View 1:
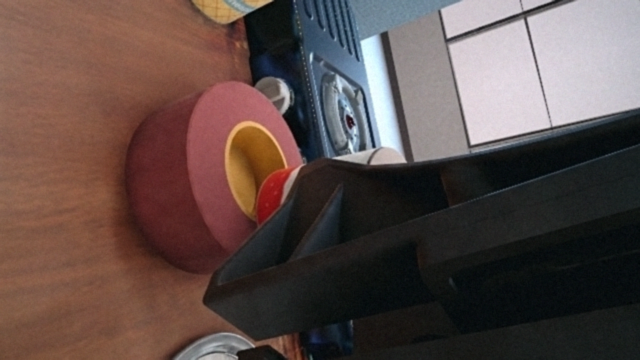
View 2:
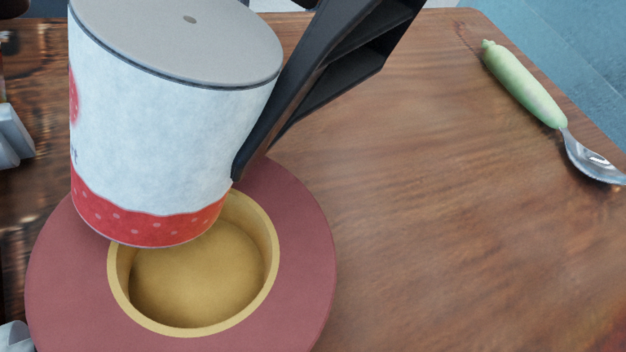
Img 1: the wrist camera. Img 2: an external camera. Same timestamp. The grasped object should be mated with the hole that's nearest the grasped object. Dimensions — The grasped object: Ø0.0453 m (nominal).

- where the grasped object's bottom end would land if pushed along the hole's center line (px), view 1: (278, 214)
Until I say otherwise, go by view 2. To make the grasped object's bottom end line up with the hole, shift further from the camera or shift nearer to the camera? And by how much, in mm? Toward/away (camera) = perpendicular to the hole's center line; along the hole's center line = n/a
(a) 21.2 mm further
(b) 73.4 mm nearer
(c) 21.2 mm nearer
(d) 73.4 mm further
c
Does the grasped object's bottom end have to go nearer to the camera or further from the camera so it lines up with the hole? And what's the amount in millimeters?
21.2 mm nearer
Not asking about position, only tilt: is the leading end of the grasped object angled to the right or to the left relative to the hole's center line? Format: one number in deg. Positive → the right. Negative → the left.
-13
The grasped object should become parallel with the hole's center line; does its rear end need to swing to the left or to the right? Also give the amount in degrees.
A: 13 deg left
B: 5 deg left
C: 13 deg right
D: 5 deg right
A
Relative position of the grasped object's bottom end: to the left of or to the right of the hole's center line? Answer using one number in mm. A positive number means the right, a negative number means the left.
-11.5
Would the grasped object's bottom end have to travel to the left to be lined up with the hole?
no
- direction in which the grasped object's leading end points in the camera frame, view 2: [-0.41, 0.64, 0.64]
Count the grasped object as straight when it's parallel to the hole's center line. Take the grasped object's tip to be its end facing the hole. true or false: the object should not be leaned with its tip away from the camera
false
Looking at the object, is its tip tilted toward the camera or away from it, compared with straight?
toward
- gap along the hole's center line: 6.4 mm
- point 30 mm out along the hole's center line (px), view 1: (313, 159)
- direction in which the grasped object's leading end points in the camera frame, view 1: [-0.77, 0.14, 0.63]
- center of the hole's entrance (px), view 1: (261, 172)
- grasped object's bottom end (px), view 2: (153, 190)
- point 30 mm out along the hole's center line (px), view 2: (197, 203)
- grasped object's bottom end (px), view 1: (288, 212)
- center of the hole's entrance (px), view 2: (198, 250)
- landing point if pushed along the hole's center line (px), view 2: (155, 200)
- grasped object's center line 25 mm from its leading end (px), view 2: (165, 135)
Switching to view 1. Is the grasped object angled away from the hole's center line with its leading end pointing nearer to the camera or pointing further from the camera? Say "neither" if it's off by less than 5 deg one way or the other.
further
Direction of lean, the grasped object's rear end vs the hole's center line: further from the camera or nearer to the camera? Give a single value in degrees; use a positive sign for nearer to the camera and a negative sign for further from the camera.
14
